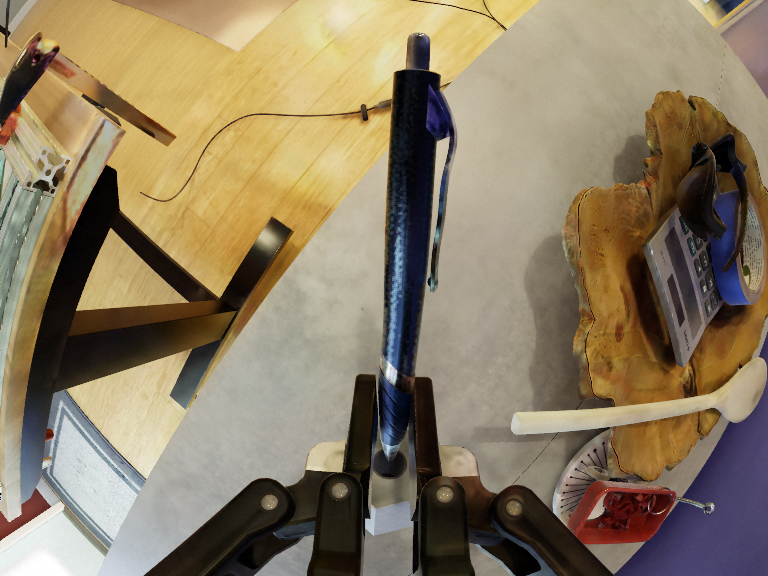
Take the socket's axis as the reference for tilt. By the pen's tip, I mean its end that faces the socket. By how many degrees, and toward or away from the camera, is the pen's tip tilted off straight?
7 degrees, toward the camera.
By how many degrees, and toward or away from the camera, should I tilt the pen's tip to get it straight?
7 degrees, away from the camera.
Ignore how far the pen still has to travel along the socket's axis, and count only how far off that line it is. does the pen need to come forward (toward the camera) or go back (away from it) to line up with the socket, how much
forward, 1.6 mm
